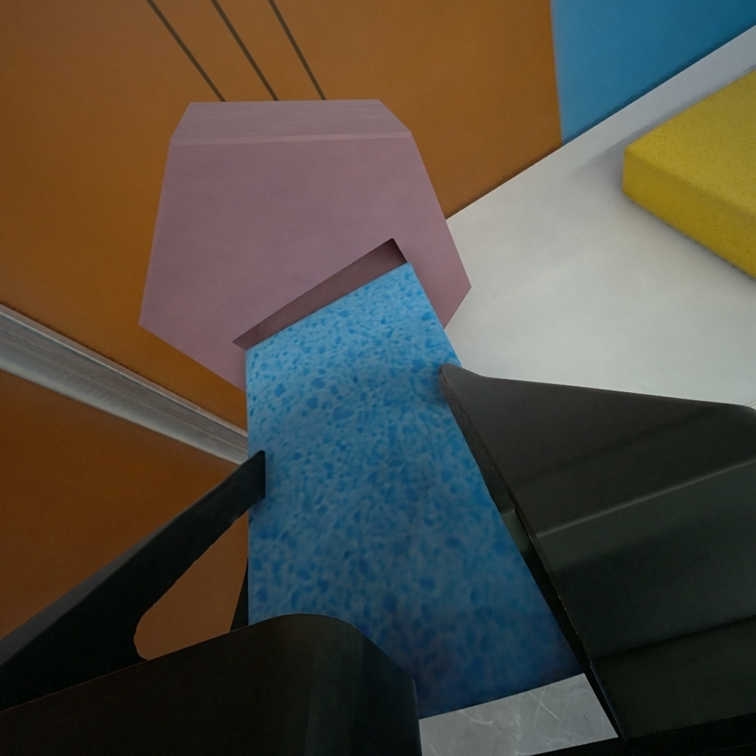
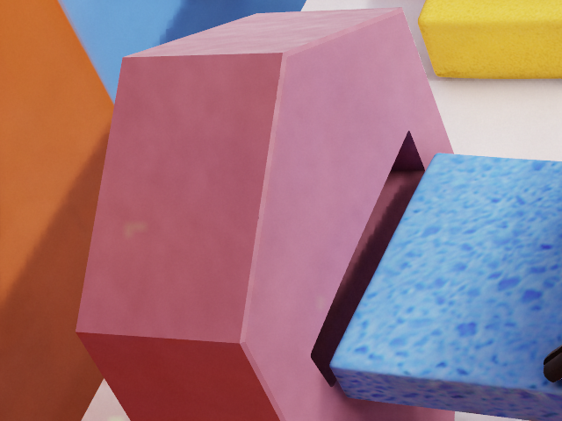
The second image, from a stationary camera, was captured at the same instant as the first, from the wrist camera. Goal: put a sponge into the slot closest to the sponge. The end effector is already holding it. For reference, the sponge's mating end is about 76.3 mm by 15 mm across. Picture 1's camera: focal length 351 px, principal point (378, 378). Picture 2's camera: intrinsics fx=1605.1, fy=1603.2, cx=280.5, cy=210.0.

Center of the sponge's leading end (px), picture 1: (330, 318)
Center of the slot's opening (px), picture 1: (318, 305)
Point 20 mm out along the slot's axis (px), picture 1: (324, 338)
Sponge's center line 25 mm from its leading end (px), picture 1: (340, 363)
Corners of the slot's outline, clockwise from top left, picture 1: (231, 339), (393, 236), (410, 268), (258, 360)
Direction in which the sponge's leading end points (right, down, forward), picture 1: [-0.23, -0.77, 0.60]
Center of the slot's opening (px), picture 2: (371, 255)
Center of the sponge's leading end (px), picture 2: (387, 271)
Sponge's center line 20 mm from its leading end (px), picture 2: (462, 279)
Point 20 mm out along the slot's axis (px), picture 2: (445, 258)
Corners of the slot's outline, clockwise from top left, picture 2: (409, 127), (425, 171), (330, 393), (309, 351)
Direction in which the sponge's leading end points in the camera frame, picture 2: [-0.89, -0.07, 0.46]
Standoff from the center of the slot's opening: 2 mm
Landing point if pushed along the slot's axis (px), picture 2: (380, 271)
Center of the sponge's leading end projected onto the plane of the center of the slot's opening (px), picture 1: (329, 314)
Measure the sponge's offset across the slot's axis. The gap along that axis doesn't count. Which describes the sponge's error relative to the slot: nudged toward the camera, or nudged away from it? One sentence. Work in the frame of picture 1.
It's nudged away from the camera.
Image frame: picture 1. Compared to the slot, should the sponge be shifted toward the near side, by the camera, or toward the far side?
Toward the near side, 6 mm.
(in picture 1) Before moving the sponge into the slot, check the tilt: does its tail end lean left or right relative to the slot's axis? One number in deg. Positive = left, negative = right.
0
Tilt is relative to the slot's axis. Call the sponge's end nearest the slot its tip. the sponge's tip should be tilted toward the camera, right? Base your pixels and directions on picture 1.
no
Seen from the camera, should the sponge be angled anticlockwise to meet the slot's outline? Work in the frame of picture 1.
Yes
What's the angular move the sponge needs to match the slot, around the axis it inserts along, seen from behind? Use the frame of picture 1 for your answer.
2 degrees counterclockwise
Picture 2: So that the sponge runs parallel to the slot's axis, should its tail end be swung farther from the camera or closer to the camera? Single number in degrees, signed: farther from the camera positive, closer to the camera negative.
-1
